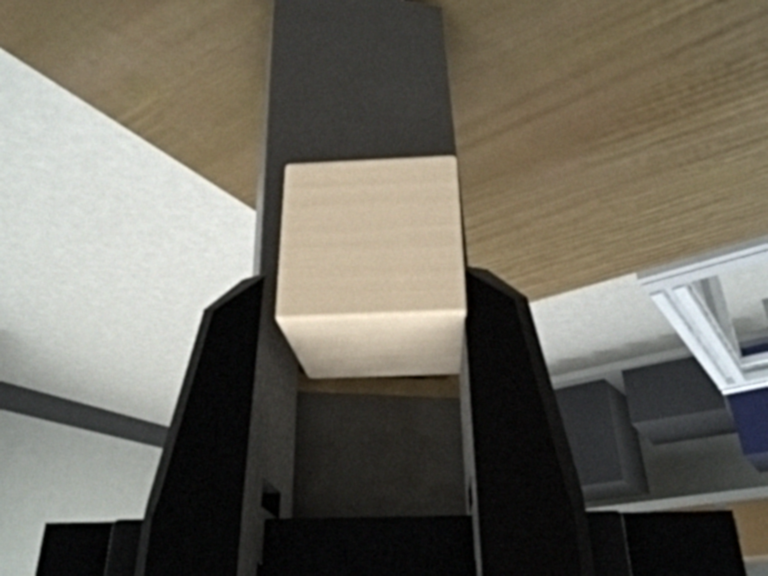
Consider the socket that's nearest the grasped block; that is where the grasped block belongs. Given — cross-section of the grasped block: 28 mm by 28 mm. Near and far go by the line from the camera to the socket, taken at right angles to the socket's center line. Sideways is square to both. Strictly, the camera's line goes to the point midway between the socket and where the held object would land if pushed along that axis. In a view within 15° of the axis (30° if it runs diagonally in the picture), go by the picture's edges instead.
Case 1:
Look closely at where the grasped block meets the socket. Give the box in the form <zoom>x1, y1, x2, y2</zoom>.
<zoom>220, 200, 590, 570</zoom>
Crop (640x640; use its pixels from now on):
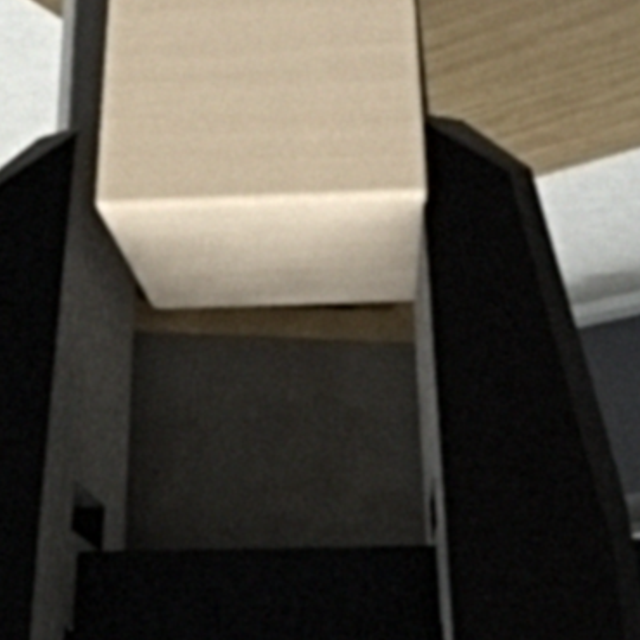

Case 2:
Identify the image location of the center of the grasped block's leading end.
(283, 184)

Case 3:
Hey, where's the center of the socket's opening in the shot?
(265, 185)

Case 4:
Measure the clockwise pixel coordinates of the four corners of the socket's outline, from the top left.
(141, 65), (377, 86), (396, 311), (135, 299)

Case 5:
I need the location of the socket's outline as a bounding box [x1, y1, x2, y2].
[135, 65, 396, 311]

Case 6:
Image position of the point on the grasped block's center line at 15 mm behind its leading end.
(271, 122)

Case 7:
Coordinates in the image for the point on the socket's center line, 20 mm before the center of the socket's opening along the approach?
(303, 109)

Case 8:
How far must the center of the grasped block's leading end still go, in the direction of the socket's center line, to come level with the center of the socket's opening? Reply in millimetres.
18.3 mm

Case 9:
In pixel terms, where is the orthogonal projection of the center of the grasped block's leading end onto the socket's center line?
(300, 116)

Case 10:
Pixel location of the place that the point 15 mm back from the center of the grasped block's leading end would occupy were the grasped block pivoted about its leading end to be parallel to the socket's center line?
(318, 119)

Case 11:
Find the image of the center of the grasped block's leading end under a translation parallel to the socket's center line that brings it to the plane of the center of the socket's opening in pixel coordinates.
(249, 247)

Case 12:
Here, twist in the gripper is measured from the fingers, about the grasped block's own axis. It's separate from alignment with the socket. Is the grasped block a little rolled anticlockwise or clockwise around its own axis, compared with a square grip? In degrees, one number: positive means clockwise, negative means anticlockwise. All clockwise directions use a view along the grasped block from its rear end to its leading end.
0

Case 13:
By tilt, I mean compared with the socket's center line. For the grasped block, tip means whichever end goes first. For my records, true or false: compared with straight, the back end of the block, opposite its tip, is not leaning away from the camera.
True

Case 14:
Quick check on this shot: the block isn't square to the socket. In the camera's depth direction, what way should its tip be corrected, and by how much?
Toward the camera, 9°

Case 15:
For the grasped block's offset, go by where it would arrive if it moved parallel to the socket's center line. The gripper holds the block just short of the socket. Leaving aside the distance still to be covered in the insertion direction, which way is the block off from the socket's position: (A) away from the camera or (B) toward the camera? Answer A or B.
B

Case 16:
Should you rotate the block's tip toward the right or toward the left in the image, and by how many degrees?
Toward the left, 15°

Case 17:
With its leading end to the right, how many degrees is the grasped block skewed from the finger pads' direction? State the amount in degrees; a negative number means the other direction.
0
